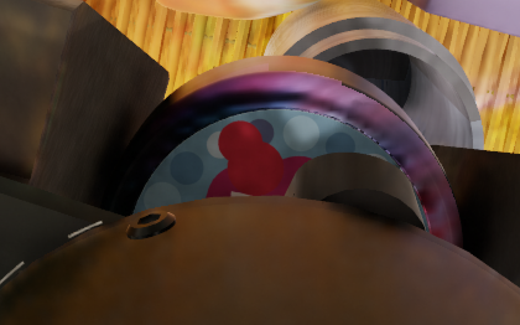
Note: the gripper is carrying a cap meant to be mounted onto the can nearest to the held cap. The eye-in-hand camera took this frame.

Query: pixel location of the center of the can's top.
[374, 146]
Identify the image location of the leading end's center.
[278, 218]
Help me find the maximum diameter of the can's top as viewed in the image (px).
220 px
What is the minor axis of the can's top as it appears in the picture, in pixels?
211 px
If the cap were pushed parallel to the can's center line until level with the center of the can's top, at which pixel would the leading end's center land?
[277, 163]
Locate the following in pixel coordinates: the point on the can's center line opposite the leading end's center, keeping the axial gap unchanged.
[397, 198]
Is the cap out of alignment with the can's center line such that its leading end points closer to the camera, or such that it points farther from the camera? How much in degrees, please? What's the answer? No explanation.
Farther, 0.9°
